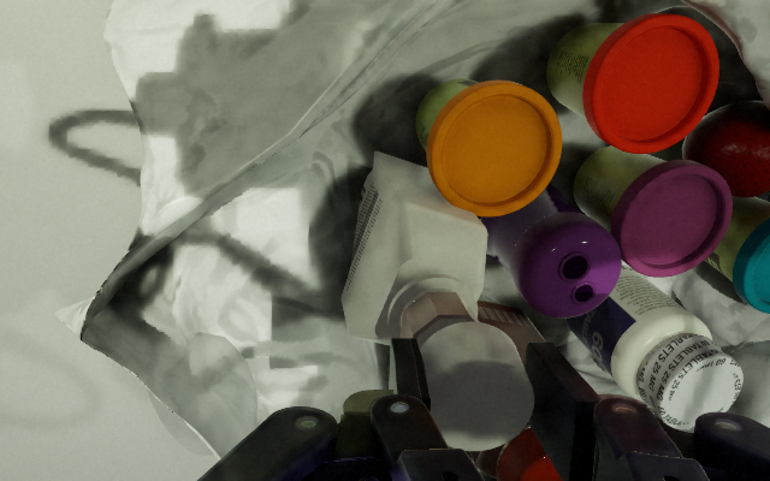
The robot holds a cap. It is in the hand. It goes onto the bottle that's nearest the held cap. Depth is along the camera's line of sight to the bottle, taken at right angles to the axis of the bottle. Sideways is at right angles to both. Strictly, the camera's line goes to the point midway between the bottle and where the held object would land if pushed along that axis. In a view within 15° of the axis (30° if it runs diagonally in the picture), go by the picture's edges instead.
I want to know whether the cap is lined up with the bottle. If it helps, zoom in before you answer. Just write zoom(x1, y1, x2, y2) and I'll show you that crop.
zoom(370, 250, 560, 440)
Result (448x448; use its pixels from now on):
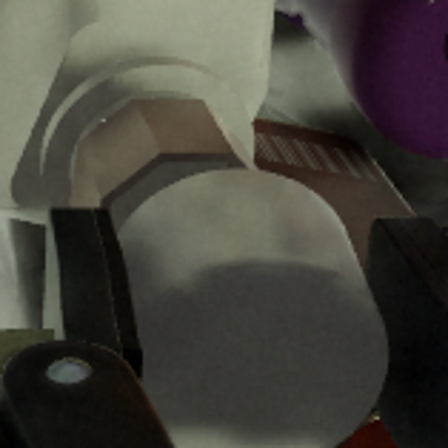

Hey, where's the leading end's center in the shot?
(228, 277)

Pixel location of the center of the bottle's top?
(184, 231)

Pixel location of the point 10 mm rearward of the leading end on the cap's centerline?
(243, 327)

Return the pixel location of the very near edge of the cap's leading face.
(182, 179)

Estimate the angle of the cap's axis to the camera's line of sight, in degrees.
35

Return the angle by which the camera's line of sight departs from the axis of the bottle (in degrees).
38

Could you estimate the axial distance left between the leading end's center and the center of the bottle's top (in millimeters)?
11

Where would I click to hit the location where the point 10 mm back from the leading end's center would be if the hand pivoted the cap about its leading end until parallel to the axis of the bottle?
(255, 329)

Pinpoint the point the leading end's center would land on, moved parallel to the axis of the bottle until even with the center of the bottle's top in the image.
(203, 226)

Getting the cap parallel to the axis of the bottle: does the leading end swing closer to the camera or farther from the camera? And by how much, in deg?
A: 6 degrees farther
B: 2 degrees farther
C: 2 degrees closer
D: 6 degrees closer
D

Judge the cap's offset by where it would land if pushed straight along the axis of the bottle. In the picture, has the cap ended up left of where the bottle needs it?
No

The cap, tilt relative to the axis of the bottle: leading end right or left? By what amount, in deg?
6 degrees right

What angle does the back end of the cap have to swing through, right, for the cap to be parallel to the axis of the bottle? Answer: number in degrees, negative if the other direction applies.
6
